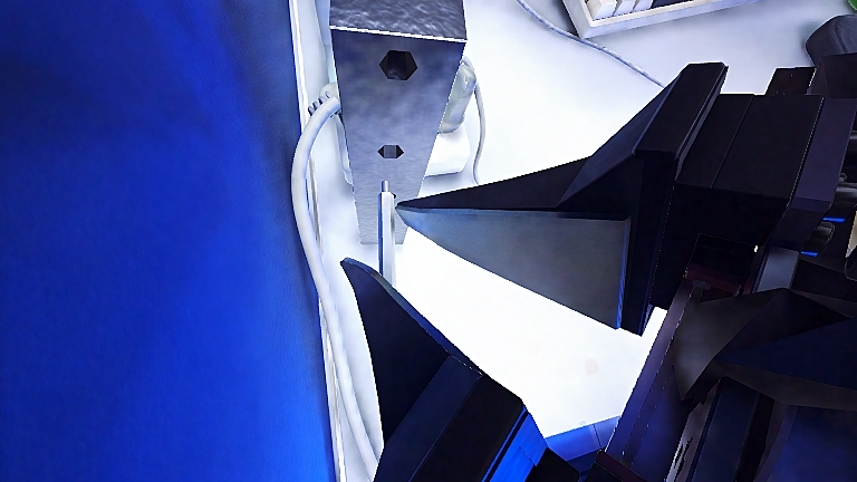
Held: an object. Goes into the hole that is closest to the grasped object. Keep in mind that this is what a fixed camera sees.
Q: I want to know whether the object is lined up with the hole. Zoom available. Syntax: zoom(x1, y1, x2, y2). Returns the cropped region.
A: zoom(290, 120, 450, 280)
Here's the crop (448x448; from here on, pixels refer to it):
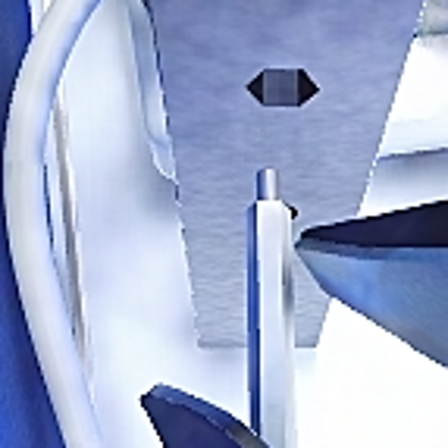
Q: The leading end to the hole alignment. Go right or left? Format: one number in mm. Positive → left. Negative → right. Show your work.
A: Leading end at (267, 173), hole at (282, 88)
Gap along the axis ≈ 11.0 mm
Pushed straight in, it lands at (266, 96)
Its miss has a component of 16.6 px left
Scale that way ≈ 7.82 px/mm
Offset = 16.6 / 7.82 = 2.1 mm
So: -2.1
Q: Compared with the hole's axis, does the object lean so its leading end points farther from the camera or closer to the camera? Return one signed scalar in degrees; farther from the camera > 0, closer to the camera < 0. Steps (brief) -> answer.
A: Leading end at (267, 173)
30 mm back along its center line: (272, 404)
If it were straight, that would be at (272, 405)
The difference has a component of 1.3 px closer to the camera
At about 1.81 px/mm, that's 1.3 / 1.81 = 0.7 mm
Its rear end leans asin(0.7 / 30) = 1° that way, so its leading end points farther from the camera
So: 1
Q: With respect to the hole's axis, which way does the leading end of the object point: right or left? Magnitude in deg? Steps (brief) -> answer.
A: Leading end at (267, 173)
30 mm back along its center line: (272, 404)
If it were straight, that would be at (272, 405)
The difference has a component of 0.2 px right
At about 8.65 px/mm, that's 0.2 / 8.65 = 0.0 mm
Its rear end leans asin(0.0 / 30) = 0° that way
So: 0°
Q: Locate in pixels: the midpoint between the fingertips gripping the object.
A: (228, 336)
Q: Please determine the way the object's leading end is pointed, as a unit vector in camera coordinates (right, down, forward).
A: [-0.06, -0.95, 0.30]
